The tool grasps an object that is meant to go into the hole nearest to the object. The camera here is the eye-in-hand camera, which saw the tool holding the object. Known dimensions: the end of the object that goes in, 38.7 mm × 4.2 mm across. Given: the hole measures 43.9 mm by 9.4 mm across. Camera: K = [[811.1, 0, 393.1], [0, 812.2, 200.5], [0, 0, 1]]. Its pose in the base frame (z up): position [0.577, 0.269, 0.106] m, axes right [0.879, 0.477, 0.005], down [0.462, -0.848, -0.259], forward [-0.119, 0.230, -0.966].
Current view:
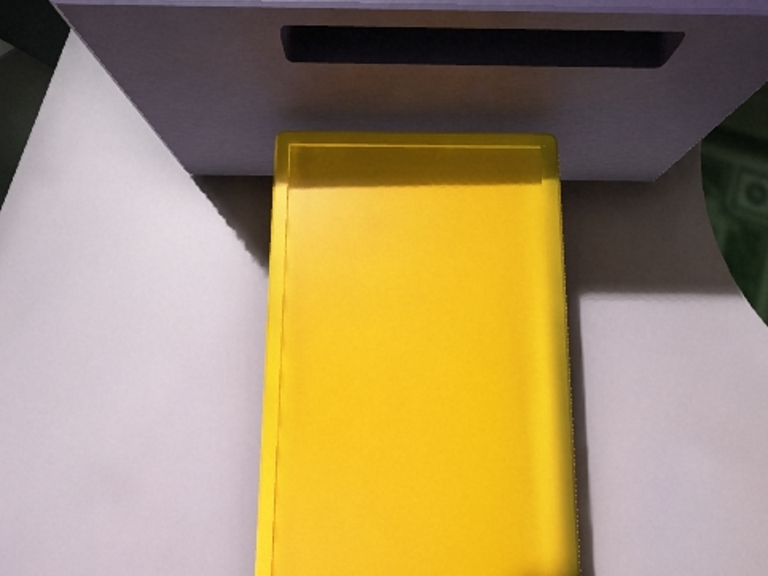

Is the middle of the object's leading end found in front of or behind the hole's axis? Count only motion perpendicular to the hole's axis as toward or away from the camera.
Behind

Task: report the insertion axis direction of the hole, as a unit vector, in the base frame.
[-0.47, 0.88, 0.00]

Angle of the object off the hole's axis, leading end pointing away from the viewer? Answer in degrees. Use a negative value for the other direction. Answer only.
-0.6

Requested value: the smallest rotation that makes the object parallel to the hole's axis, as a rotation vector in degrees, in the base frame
[-1, 0, 0]

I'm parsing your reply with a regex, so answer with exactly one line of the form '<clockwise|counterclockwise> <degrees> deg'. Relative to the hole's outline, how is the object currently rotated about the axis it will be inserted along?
counterclockwise 2.9 deg

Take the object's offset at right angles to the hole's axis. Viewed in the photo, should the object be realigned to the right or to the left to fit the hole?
Right

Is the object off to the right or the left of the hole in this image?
The left

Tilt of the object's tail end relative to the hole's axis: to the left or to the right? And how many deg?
0.2° right

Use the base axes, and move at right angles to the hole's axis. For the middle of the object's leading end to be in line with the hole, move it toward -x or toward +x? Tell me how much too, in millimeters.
5.7 mm +x

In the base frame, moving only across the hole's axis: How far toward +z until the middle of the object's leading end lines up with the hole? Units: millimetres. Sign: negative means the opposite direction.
22.4

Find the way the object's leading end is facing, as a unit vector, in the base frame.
[-0.47, 0.88, 0.01]
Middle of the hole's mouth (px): (479, 47)
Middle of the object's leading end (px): (415, 132)
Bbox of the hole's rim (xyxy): [276, 24, 690, 68]
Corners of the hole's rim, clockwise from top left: (276, 24), (690, 31), (661, 68), (287, 62)
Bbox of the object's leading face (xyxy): [273, 126, 558, 138]
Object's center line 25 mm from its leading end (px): (414, 315)
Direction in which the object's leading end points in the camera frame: [0.01, -0.97, 0.25]
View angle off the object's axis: 70.8°
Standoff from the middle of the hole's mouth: 2.0 mm
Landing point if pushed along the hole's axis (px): (415, 118)
